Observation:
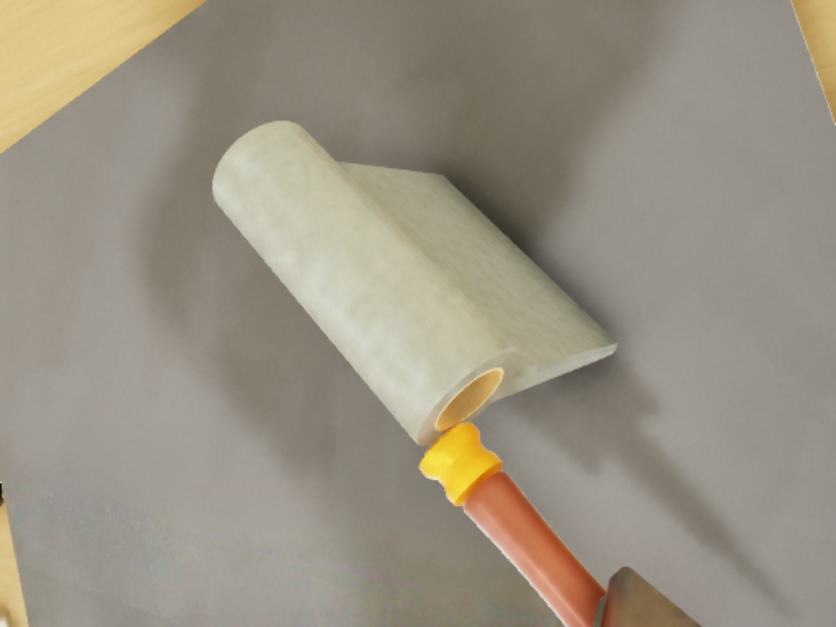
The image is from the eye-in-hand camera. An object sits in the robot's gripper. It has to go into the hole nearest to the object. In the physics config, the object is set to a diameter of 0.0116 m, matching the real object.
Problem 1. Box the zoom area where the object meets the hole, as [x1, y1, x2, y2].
[250, 207, 670, 627]
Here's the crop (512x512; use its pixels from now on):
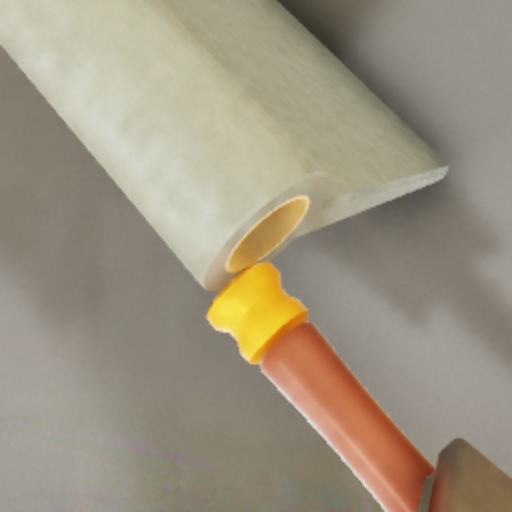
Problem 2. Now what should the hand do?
Move the object 8 mm to the right and 5 mm toward the viewer. Then guide it straight in.
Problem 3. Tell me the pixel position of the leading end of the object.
[236, 288]
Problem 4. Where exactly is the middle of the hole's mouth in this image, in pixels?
[268, 234]
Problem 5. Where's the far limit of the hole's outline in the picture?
[276, 245]
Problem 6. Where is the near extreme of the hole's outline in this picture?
[259, 222]
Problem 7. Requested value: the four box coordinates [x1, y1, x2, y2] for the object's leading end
[203, 258, 268, 317]
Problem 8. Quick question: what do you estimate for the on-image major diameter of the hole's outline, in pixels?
101 px
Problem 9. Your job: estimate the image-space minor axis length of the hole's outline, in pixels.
28 px
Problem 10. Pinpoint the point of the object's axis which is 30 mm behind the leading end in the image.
[391, 467]
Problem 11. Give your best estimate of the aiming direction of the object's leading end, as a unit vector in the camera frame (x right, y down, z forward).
[-0.63, -0.68, 0.37]
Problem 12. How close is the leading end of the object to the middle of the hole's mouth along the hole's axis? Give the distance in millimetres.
1 mm
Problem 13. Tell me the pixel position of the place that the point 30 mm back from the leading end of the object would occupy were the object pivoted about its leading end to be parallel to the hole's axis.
[390, 468]
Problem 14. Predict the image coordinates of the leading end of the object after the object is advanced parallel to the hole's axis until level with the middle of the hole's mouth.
[230, 280]
